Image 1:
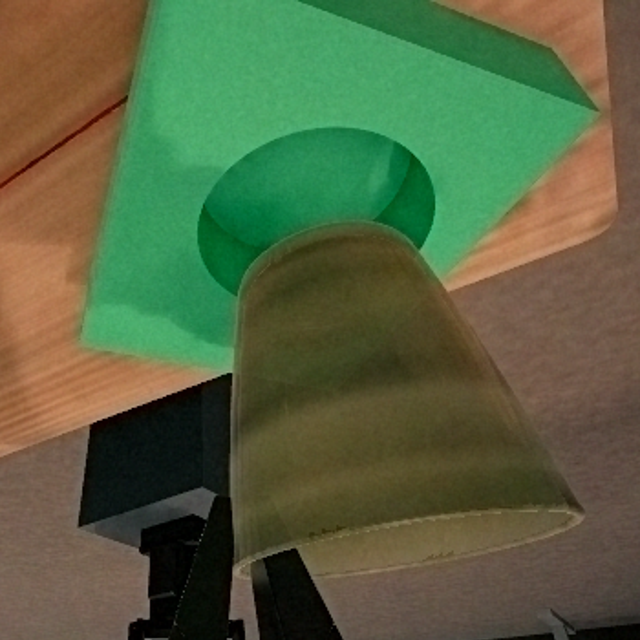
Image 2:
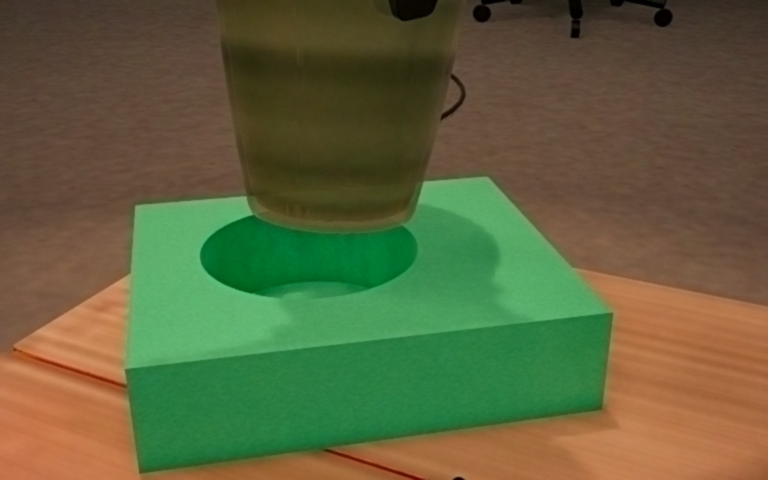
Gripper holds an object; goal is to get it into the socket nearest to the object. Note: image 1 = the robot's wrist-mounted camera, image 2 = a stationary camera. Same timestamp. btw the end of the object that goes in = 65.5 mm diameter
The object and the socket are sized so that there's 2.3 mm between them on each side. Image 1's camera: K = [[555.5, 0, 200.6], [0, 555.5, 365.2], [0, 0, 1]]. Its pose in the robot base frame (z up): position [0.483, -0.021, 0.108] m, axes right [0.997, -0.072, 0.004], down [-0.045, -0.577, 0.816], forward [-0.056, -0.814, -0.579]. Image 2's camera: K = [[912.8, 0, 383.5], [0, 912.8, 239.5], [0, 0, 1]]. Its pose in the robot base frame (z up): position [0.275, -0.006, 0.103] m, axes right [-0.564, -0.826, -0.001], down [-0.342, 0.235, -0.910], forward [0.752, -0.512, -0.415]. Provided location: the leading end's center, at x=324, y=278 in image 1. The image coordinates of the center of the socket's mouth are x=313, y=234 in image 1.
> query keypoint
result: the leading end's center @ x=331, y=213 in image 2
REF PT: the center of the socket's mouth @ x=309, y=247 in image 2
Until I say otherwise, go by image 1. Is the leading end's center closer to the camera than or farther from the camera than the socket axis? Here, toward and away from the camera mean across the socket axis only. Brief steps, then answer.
Image 1: leading end at x=324, y=278, socket at x=313, y=234
Image 2: leading end at x=331, y=213, socket at x=309, y=247
Let g be the gap along the axis, d the offset away from image 1's camera, and s the offset to the right in image 1
s ≈ 1.0 mm
In image 1 it looks 13.6 mm out along the axis: 0.68 g + 0.74 d = 13.6
In image 2 it looks 7.5 mm across the axis (right is positive): 0.74 d - 0.67 s = 7.5
Solving: g = 8.0 mm, d = 11.0 mm
So: Farther
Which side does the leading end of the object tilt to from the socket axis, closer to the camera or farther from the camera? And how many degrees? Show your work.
If it were straight, the object would be seen about 47° from end-on
It's seen about 56° from end-on
Its rear end leans 56 - 47 = 9° farther from the camera, so its leading end points closer to the camera
So: Closer, 9°
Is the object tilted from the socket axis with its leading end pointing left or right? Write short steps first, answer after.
Leading end at x=324, y=278
50 mm back along its center line: x=364, y=428
If it were straight, that would be at x=350, y=419
The difference has a component of 12.5 px right
At about 3.94 px/mm, that's 12.5 / 3.94 = 3.2 mm
Its rear end leans asin(3.2 / 50) = 4° that way, so its leading end points left
So: Left
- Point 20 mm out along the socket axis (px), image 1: x=321, y=282
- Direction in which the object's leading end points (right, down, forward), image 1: [-0.11, -0.88, 0.46]
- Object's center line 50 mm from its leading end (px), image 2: x=338, y=59
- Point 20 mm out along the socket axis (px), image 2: x=307, y=189
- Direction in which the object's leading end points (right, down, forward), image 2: [-0.06, 0.96, 0.27]
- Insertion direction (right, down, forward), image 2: [0.00, 0.91, 0.42]
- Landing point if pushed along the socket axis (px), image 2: x=332, y=236
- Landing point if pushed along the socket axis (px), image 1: x=320, y=259
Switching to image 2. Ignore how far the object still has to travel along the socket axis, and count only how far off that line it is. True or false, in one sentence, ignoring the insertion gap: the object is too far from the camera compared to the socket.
True, it is too far from the camera.
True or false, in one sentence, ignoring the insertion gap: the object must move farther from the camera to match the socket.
False, it must not move farther from the camera.
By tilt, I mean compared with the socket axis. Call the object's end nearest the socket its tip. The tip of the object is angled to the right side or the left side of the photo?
It is angled to the left side.
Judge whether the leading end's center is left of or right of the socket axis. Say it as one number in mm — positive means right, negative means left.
7.4
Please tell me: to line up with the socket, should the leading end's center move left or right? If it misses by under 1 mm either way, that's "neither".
Left
